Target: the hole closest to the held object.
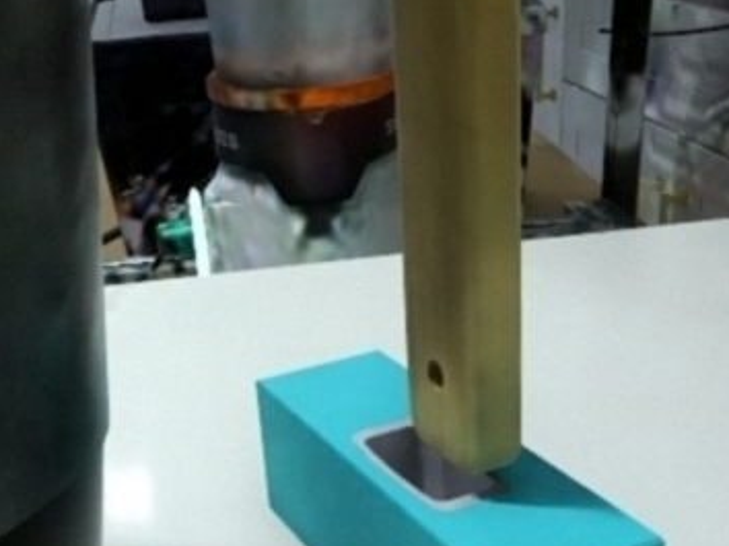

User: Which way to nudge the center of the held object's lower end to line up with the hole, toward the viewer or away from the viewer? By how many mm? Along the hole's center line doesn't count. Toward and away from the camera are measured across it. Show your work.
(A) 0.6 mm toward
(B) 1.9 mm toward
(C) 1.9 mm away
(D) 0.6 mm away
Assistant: Bottom at [461, 452], hole at [425, 461]
Gap along the axis ≈ 2.5 mm
Pushed straight in, it lands at [461, 466]
Its miss has a component of 5.6 px toward the viewer
Scale that way ≈ 2.96 px/mm
Offset = 5.6 / 2.96 = 1.9 mm
=> C

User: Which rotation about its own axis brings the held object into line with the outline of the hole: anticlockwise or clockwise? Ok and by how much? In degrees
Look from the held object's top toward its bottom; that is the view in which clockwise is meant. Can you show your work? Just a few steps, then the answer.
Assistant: Across its bottom, its midline runs from [438, 459] to [484, 445]
Matched to the hole, that would run from [438, 459] to [483, 445]
So it's rolled about 1° clockwise
=> anticlockwise, 1°

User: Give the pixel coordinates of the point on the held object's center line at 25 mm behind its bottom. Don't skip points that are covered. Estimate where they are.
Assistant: [456, 300]

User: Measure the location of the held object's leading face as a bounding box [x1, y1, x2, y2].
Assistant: [415, 425, 514, 480]

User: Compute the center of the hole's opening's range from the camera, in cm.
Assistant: 17.8 cm

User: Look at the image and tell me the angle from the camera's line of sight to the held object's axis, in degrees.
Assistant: 63°

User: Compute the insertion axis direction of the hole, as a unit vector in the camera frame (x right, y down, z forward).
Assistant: [0.07, 0.88, 0.48]

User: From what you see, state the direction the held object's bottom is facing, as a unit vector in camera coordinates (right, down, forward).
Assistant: [0.09, 0.88, 0.47]
